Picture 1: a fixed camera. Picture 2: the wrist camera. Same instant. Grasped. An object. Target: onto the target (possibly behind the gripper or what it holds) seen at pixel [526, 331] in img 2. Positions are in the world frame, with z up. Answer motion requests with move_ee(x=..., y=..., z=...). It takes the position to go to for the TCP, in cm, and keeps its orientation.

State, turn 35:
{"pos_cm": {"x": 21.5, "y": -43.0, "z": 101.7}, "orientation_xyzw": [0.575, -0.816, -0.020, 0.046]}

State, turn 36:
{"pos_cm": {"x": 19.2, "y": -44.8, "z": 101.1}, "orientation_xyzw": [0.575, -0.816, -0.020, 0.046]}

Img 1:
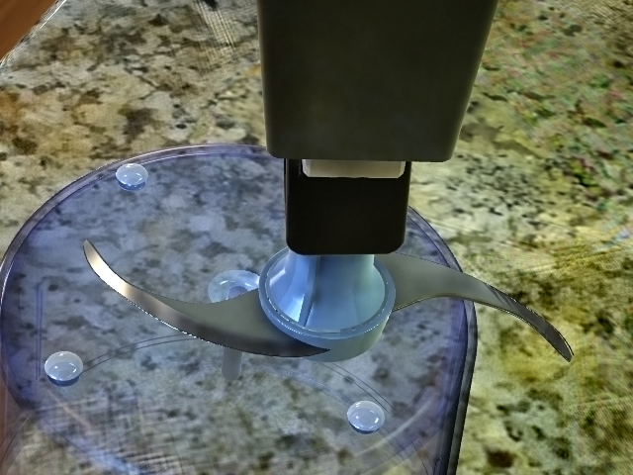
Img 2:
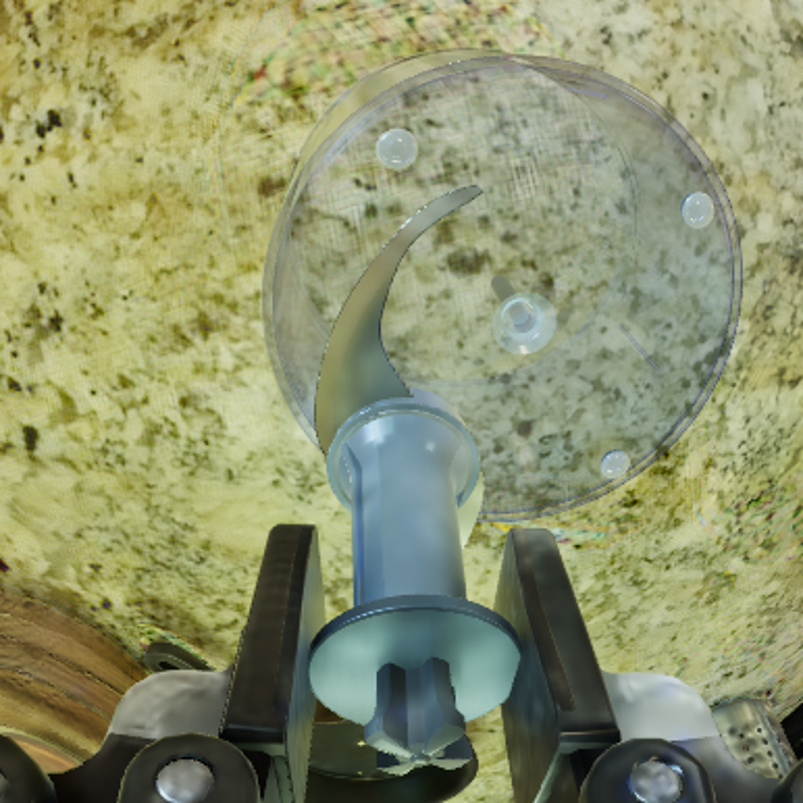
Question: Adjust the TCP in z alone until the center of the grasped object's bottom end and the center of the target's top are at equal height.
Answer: move_ee(x=19.2, y=-44.8, z=99.2)

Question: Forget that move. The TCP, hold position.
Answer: move_ee(x=19.2, y=-44.8, z=101.1)

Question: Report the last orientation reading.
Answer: [0.575, -0.816, -0.020, 0.046]

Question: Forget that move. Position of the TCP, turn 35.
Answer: {"x": 21.5, "y": -43.0, "z": 101.7}

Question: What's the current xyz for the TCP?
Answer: {"x": 19.2, "y": -44.8, "z": 101.1}
